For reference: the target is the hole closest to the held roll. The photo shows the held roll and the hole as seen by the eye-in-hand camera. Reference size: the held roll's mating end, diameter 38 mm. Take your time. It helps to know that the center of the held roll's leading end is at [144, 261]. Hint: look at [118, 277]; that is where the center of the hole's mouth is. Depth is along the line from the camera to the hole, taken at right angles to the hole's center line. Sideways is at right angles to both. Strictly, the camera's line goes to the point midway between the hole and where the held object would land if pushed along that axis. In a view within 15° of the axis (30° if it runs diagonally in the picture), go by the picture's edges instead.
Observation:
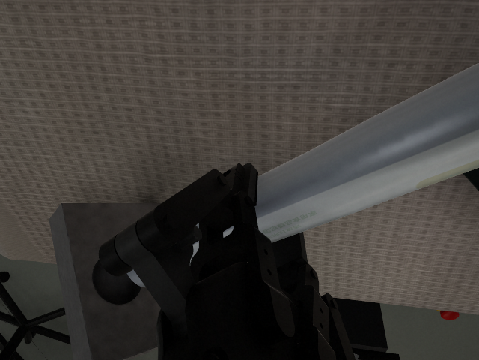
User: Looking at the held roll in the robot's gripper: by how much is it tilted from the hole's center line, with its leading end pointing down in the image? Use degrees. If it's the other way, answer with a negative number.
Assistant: -10
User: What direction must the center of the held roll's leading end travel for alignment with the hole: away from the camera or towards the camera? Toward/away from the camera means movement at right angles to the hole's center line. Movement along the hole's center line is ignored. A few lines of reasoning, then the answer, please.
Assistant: Leading end at [144, 261], hole at [118, 277]
Gap along the axis ≈ 17.8 mm
Pushed straight in, it lands at [133, 271]
Its miss has a component of 15.8 px away from the camera
Scale that way ≈ 1.18 px/mm
Offset = 15.8 / 1.18 = 13.4 mm
=> Towards
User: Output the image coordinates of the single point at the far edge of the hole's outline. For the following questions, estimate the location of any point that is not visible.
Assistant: [136, 263]
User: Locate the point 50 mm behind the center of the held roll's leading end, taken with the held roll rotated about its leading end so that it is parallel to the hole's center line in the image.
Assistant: [182, 232]
